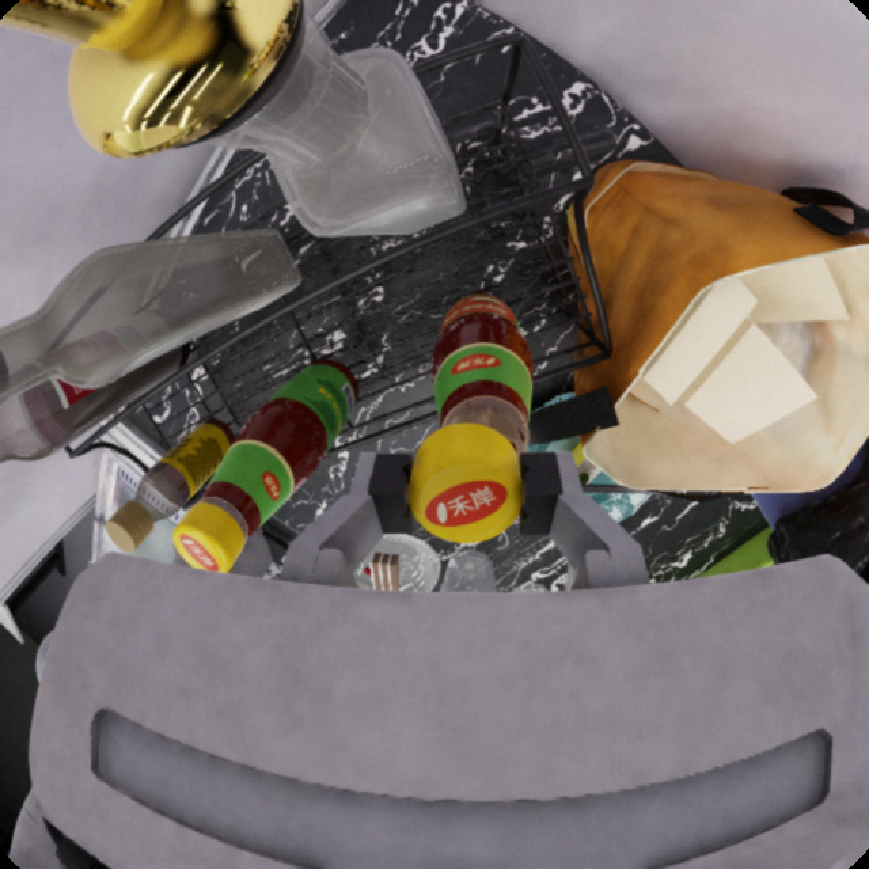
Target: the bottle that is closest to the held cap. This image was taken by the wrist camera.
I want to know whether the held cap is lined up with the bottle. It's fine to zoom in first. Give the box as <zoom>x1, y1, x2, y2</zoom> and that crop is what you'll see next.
<zoom>350, 310, 560, 520</zoom>
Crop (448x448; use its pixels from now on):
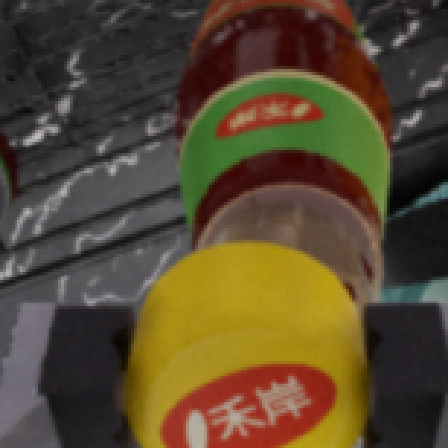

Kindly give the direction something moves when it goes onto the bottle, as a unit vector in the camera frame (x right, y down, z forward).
[0.09, -0.46, 0.88]

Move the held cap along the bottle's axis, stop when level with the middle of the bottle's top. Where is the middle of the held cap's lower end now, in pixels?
(249, 329)

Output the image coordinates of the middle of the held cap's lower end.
(249, 339)

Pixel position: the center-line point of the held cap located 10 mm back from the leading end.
(247, 381)

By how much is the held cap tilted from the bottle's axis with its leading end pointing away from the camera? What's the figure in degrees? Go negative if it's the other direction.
-1

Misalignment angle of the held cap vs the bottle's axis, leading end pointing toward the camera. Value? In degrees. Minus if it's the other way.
1

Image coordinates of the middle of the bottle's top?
(289, 332)

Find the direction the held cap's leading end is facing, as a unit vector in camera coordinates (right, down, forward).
[0.08, -0.47, 0.88]

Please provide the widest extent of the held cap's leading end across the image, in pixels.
223

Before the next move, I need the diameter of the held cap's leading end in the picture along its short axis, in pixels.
186

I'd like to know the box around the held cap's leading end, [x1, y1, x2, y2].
[137, 239, 360, 427]

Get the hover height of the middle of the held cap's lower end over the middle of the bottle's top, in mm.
2.7
